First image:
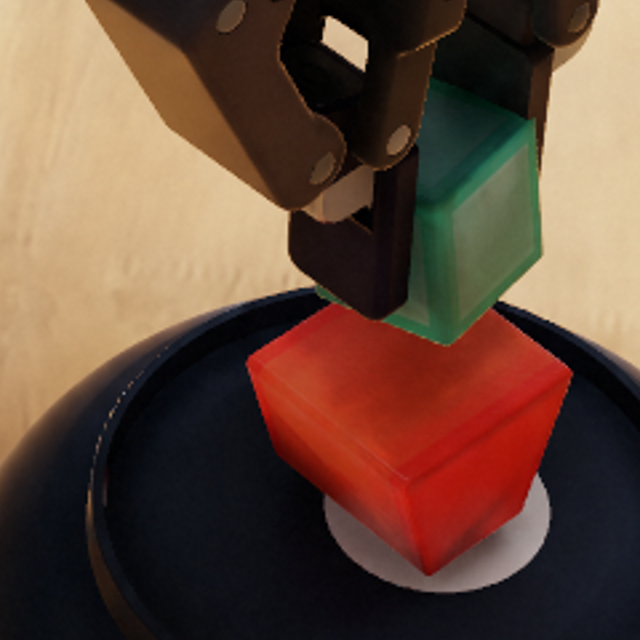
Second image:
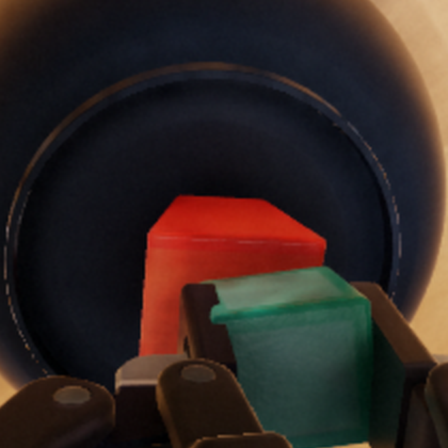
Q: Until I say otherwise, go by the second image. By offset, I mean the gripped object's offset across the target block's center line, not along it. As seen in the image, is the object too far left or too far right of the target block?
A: Too far right
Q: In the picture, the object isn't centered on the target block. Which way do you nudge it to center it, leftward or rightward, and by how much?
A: Leftward, 6.2 mm
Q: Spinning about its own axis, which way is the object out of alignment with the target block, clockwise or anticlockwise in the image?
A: It's out anticlockwise.
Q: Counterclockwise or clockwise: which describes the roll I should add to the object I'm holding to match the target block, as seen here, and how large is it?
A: Clockwise, 10°.
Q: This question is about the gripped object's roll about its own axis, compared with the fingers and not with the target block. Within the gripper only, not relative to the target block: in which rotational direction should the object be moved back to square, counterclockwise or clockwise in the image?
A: Clockwise
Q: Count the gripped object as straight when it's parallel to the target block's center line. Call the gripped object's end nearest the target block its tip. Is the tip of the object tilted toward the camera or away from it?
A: away
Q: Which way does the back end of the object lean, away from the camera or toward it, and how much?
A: Toward the camera, 10 degrees.
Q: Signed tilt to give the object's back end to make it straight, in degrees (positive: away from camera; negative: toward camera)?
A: +10°
